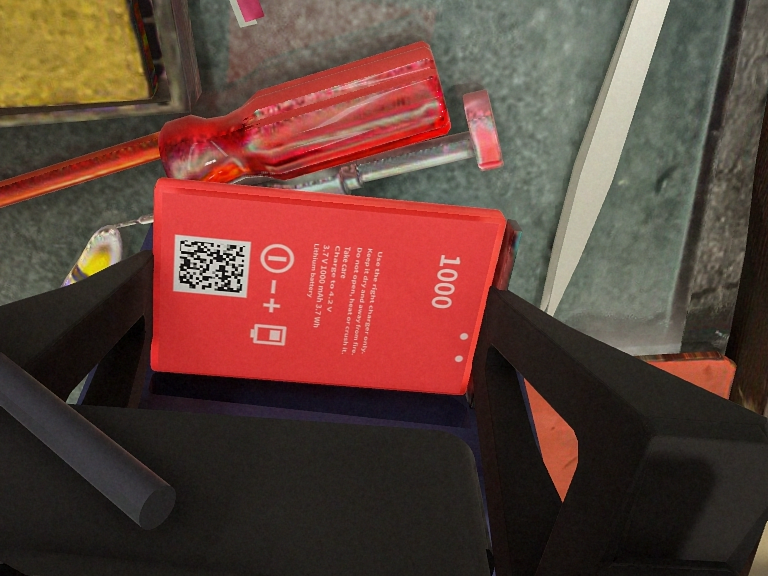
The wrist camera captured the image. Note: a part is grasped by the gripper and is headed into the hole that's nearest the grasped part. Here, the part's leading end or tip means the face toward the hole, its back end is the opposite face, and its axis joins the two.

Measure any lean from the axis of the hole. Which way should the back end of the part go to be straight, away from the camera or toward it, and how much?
Toward the camera, 6 degrees.
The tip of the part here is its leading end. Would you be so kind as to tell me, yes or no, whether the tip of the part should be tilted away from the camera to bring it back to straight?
Yes
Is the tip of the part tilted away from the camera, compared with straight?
No
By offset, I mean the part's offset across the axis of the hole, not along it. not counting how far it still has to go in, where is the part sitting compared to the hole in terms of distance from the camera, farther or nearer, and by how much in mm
nearer, 4 mm
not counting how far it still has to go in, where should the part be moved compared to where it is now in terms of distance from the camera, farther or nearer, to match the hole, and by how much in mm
farther, 4 mm
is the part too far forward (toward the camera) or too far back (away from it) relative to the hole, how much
too far forward, 4 mm
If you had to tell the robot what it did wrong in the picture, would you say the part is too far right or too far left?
I'd say it's too far right.
